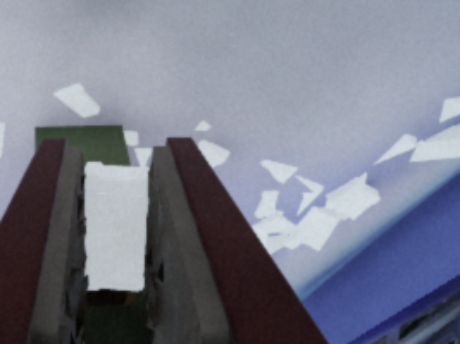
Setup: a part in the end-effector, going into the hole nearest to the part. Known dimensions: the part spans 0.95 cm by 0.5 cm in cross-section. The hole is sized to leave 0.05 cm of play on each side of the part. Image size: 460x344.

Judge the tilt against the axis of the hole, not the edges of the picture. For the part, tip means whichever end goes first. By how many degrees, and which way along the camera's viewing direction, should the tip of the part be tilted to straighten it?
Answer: 15° away from the camera

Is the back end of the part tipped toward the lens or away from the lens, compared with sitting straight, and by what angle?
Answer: Away from the lens, 15°

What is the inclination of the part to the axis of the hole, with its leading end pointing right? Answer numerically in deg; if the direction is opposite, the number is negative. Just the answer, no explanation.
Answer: 4

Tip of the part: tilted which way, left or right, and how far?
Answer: 4° to the right

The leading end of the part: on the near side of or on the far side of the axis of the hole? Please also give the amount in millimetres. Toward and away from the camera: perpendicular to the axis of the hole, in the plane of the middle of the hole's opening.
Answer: 0.8 mm to the far side

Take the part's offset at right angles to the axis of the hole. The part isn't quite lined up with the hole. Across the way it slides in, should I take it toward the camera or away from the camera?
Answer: toward

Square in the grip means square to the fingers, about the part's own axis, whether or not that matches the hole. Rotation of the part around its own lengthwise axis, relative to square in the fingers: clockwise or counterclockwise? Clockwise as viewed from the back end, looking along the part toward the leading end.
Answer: clockwise

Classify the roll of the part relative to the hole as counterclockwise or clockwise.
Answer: clockwise

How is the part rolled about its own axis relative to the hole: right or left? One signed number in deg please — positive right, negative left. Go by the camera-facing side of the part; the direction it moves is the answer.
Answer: -13

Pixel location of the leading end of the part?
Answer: (115, 284)

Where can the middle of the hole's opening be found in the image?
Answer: (100, 291)

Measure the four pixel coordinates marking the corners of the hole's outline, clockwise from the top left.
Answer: (68, 278), (129, 275), (134, 304), (70, 307)

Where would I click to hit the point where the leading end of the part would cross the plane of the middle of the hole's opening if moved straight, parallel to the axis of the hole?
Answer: (114, 288)

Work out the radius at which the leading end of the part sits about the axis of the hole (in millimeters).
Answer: 2.5
